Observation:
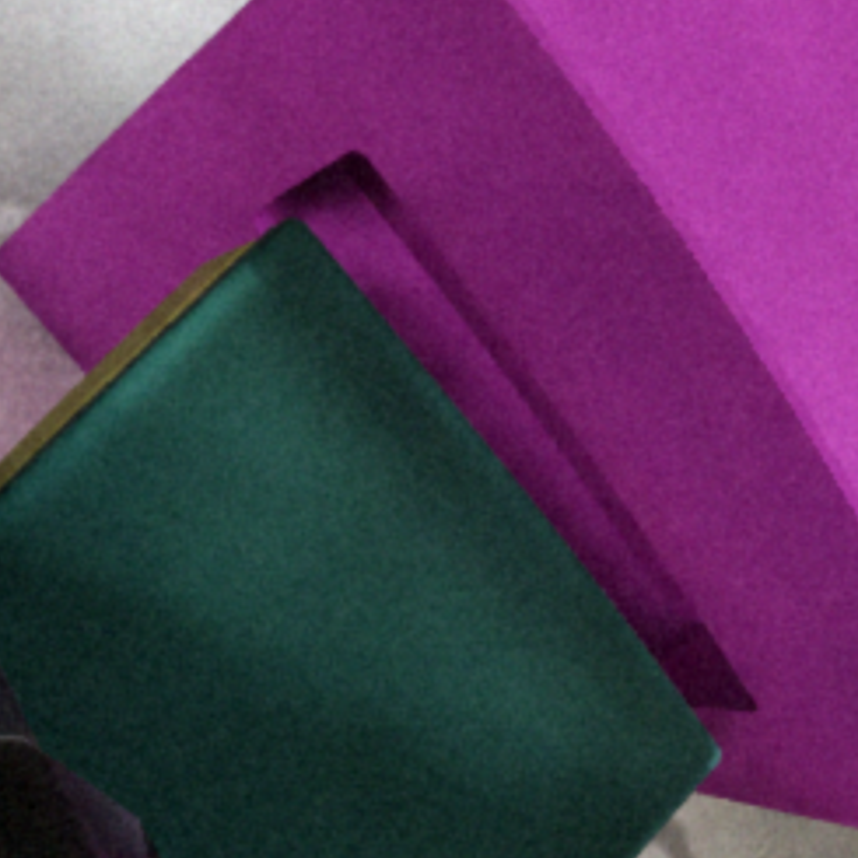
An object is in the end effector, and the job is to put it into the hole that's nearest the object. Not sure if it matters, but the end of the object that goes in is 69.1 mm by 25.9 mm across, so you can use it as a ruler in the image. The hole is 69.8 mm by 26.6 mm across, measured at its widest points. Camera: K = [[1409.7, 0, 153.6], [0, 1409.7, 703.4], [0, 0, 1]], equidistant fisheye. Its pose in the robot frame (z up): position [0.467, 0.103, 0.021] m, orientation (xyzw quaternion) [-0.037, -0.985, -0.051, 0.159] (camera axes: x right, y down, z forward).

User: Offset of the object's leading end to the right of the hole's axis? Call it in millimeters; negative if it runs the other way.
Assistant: 0.1

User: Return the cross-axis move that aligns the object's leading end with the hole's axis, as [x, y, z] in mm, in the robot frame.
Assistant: [-0.2, 0.3, -1.5]

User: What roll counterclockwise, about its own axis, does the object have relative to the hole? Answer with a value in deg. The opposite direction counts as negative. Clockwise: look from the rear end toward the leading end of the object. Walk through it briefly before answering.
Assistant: Across its leading end, its midline runs from [248, 231] to [663, 728]
Matched to the hole, that would run from [247, 232] to [666, 729]
So it's rolled about 1° clockwise
Final answer: -1

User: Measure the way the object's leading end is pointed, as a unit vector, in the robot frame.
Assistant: [-0.74, -0.67, 0.09]

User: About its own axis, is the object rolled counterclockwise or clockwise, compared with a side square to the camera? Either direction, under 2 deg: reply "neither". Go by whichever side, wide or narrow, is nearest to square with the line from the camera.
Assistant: clockwise

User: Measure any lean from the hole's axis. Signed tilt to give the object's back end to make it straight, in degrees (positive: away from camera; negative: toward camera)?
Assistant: -6°

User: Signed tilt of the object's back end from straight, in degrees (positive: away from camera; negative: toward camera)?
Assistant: +6°

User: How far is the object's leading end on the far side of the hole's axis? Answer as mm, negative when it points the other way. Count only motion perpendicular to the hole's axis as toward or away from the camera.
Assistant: -1.5

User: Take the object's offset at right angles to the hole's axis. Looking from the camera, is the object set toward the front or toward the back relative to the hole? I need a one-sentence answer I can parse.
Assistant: It is set toward the front.

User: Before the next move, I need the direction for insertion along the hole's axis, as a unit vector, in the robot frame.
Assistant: [-0.77, -0.63, 0.00]

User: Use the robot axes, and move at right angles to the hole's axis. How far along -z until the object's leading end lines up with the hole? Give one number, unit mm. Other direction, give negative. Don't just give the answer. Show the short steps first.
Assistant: Move right ≈ -0.1 mm, along [-0.59, 0.73, 0.35]
Move to the far side ≈ 1.5 mm, along [-0.22, 0.27, -0.94]
z: -0.1 × 0.35 + 1.5 × -0.94 = -1.4 mm
Final answer: 1.4

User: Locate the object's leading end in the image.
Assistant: [478, 495]

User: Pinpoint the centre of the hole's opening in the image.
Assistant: [511, 459]

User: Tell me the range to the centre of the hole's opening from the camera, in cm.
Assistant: 14.4 cm

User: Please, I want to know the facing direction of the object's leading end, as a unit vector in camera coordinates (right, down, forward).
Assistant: [0.69, -0.72, 0.07]

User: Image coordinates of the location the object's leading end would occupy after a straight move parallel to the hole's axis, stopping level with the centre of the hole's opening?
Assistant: [516, 455]
